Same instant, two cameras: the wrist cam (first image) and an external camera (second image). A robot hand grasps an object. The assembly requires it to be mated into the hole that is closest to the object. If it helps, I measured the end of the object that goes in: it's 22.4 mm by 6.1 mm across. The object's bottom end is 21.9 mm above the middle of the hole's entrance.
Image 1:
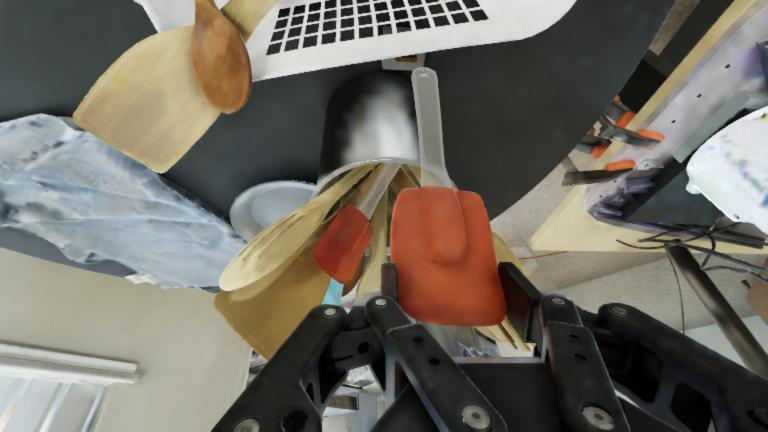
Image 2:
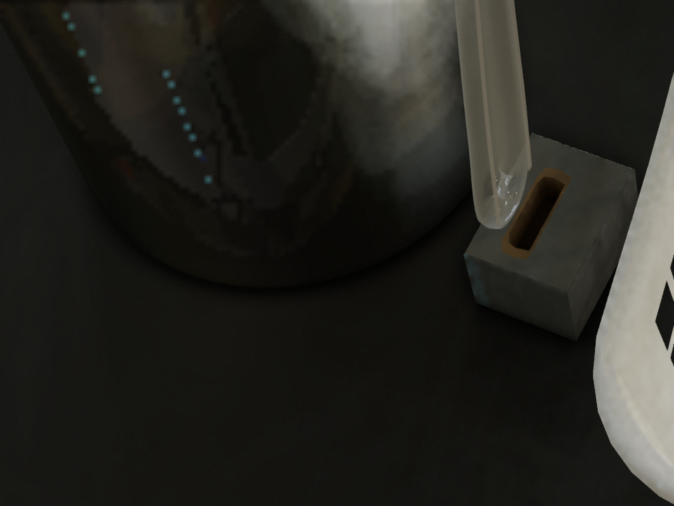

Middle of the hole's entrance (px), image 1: (406,58)
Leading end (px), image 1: (423,69)
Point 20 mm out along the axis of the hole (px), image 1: (408,68)
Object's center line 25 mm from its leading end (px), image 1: (424,81)
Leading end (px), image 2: (505,213)
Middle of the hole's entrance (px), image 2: (535,212)
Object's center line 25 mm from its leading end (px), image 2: (500,156)
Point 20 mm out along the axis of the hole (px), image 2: (527,173)
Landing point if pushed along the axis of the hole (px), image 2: (515,255)
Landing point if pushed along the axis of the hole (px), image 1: (419,58)

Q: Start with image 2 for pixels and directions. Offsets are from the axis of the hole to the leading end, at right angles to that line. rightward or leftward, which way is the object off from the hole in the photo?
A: leftward

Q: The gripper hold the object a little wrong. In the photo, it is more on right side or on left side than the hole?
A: Left side

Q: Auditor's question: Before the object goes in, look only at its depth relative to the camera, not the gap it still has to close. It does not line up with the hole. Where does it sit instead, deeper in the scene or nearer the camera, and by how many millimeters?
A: Nearer the camera, 11.6 mm

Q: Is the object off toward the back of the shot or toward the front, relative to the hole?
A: Toward the front

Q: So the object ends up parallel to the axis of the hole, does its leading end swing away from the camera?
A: Yes

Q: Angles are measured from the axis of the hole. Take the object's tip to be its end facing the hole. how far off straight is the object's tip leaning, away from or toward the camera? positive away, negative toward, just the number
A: -4°

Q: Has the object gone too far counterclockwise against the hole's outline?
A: Yes

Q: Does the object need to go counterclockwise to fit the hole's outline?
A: No

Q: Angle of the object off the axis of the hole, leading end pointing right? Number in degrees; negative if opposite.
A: -4

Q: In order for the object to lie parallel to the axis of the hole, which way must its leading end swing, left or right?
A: Right

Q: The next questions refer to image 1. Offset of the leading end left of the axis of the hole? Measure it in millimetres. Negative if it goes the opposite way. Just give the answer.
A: -13.0

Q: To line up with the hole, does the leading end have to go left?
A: Yes
